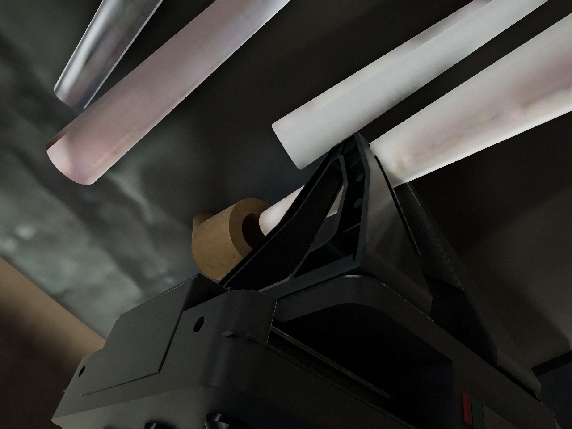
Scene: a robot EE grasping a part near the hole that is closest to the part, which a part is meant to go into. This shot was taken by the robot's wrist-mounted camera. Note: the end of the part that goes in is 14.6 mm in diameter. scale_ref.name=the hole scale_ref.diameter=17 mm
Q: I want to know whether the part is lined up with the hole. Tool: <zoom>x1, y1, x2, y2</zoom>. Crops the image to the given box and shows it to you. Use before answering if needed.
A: <zoom>220, 170, 320, 270</zoom>
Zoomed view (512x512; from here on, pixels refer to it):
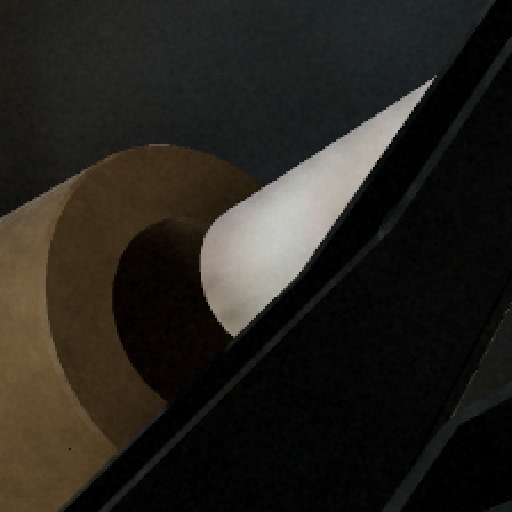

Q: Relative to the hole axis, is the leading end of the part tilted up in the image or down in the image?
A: Down

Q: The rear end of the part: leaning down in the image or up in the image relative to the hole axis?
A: Up

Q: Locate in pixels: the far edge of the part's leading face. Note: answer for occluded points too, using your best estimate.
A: (308, 261)

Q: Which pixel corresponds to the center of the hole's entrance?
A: (198, 315)

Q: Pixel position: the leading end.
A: (257, 284)

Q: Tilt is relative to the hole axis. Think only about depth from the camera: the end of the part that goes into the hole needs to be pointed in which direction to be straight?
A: Away from the camera

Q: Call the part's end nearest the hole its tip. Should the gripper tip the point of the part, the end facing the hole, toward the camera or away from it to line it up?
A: Away from it

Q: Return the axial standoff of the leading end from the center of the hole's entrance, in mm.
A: 2.5 mm

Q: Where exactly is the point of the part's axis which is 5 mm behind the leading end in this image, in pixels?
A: (295, 264)

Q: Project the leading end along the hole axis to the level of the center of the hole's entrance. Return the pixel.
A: (240, 292)

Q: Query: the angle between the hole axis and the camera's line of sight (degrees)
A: 39.4°

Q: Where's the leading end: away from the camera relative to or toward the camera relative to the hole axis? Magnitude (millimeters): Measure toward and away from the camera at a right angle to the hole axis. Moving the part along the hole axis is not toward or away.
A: Away, 5.1 mm

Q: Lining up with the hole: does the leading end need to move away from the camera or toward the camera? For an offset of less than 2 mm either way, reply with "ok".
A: Toward

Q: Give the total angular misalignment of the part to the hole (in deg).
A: 3.8°
